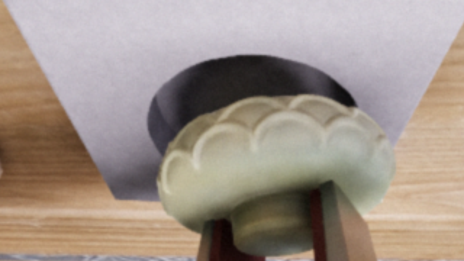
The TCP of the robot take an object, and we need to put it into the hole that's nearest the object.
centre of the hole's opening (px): (252, 138)
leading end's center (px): (271, 157)
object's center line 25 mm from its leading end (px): (281, 237)
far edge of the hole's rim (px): (253, 191)
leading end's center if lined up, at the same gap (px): (251, 160)
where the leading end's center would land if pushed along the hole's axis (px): (271, 135)

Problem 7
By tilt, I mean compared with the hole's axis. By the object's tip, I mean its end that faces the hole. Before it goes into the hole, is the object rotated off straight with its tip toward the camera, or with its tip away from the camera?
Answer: It's rotated with its tip toward the camera.

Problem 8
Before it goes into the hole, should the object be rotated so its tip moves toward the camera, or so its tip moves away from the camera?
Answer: It should be rotated so its tip moves away from the camera.

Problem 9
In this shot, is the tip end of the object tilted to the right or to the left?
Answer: It's tilted to the left.

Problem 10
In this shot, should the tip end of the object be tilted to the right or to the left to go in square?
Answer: It should be tilted to the right.

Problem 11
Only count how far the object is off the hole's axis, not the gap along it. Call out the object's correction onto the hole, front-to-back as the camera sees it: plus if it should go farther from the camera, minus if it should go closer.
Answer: +2 mm
